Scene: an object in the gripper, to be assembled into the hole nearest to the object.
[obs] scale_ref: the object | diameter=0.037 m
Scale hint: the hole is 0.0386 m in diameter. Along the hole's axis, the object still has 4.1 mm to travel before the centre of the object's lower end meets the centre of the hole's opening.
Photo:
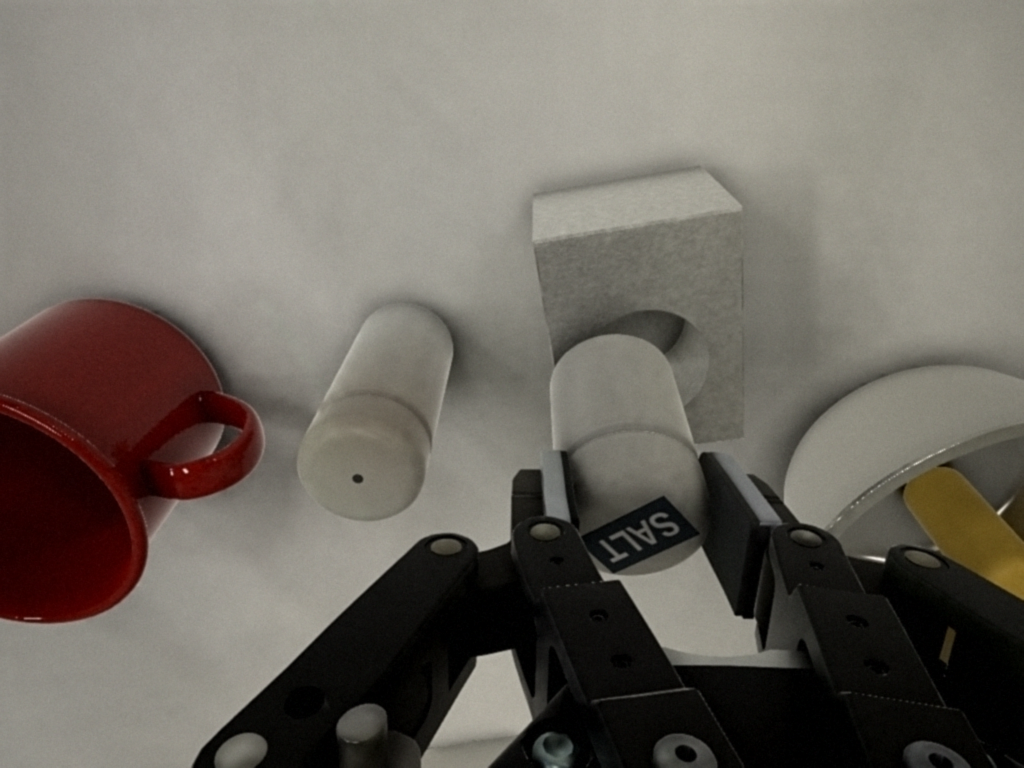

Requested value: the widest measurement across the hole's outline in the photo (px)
128

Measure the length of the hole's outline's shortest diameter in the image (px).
109

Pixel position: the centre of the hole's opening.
(645, 367)

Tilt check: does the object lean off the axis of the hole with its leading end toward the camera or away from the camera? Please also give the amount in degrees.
8° toward

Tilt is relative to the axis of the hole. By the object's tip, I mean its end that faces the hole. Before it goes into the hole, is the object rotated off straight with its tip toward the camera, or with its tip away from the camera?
It's rotated with its tip toward the camera.

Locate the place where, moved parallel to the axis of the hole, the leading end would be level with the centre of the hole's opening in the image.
(608, 374)

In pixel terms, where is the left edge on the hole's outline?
(584, 382)

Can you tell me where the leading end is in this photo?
(610, 381)

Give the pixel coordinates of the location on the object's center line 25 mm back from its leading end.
(619, 435)

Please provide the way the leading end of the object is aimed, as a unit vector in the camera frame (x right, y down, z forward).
[0.01, -0.61, 0.79]

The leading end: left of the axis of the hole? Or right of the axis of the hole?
left

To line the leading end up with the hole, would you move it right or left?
right

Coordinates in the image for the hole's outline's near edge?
(632, 312)
